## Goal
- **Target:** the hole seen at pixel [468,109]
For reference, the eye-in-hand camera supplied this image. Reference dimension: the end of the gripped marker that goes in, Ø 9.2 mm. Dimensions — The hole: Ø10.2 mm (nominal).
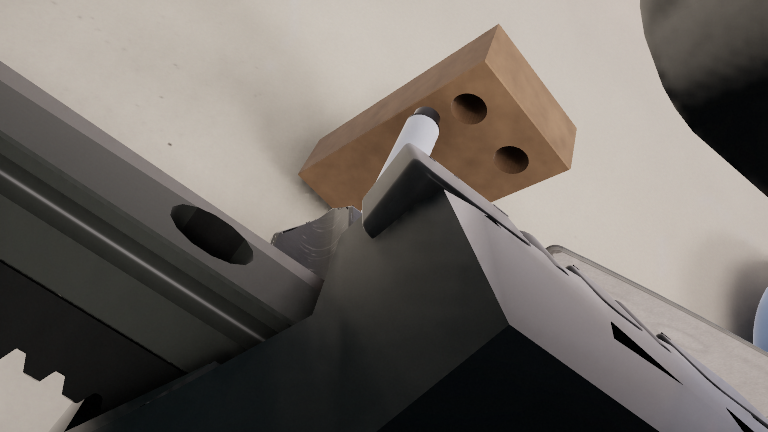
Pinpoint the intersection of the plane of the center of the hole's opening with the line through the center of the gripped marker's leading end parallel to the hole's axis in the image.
(436, 97)
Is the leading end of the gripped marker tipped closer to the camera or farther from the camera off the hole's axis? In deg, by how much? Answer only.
0°
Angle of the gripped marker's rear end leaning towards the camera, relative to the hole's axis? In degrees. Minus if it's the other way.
0
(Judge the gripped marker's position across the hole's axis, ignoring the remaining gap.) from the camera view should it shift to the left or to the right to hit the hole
to the right
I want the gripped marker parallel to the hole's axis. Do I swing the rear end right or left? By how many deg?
1° right
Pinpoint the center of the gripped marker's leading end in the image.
(427, 116)
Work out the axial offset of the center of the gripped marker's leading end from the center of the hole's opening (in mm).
10
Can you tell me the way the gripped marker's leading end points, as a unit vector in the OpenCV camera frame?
[0.31, -0.68, 0.67]
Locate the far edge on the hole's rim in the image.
(462, 123)
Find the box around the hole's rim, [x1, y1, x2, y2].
[450, 93, 487, 124]
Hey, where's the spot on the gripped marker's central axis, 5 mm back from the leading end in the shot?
(422, 127)
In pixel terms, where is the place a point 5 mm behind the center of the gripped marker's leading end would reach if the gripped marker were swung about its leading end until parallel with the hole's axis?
(422, 127)
